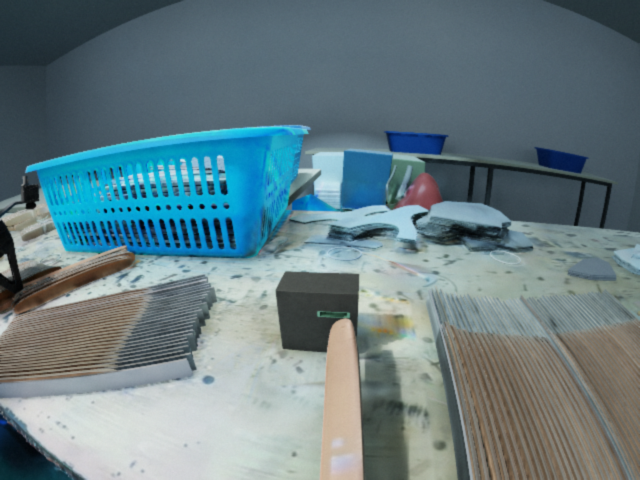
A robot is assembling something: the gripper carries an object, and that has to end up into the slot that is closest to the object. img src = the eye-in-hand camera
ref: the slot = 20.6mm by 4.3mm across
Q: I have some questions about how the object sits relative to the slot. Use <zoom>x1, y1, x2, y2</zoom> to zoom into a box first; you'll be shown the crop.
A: <zoom>290, 270, 420, 400</zoom>
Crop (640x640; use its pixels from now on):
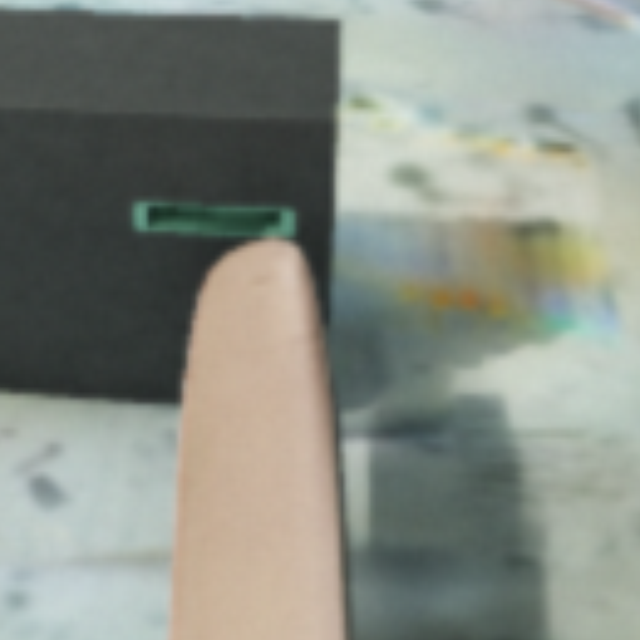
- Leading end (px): (255, 250)
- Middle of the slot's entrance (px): (214, 220)
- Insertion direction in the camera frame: [0.13, -0.35, 0.93]
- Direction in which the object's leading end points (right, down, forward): [0.05, -0.42, 0.91]
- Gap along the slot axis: 8 mm
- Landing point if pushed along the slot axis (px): (259, 219)

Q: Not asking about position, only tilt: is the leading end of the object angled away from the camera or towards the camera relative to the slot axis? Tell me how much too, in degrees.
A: Towards, 4°

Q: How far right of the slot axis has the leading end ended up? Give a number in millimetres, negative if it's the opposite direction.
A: 7

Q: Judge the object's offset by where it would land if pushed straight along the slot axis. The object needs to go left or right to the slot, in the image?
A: Left

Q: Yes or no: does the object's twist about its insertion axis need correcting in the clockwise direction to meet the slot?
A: Yes

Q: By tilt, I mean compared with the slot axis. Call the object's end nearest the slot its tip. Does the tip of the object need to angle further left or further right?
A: Further right
